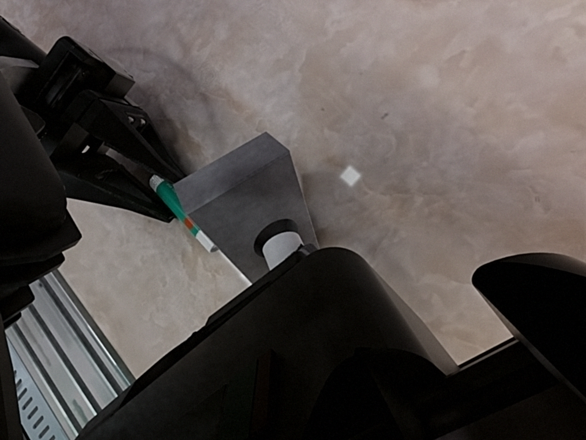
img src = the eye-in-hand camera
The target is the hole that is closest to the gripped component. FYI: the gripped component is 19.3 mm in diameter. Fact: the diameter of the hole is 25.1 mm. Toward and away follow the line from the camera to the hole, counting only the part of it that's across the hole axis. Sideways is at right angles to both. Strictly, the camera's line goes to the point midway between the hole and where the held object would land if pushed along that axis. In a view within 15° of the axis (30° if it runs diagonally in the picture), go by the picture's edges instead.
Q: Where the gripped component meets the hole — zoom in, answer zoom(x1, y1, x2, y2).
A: zoom(210, 200, 310, 300)
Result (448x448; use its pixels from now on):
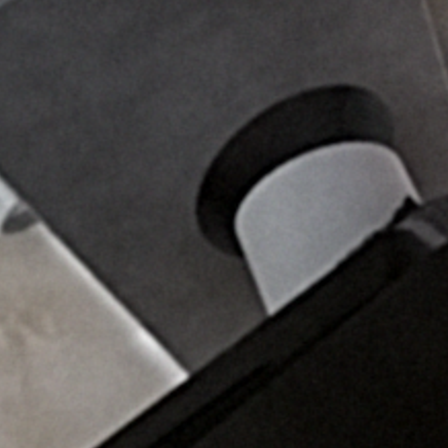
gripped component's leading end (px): (320, 200)
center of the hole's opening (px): (299, 174)
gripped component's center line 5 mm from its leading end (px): (337, 237)
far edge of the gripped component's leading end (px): (347, 234)
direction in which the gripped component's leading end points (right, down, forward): [-0.38, -0.73, 0.57]
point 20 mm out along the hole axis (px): (393, 301)
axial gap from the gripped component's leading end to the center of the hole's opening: 5 mm
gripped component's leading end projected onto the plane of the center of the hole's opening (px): (300, 173)
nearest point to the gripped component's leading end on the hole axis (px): (319, 201)

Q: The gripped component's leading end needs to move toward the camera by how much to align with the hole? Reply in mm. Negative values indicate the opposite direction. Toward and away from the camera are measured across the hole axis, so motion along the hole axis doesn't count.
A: 0

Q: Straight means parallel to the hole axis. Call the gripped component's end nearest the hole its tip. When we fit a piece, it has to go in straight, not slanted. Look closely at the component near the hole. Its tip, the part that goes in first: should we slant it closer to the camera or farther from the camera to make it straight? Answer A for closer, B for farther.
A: B

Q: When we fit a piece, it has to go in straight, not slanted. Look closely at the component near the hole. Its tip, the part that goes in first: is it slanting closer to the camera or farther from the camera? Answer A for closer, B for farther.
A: A

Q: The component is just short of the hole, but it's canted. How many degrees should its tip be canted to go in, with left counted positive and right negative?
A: +11°
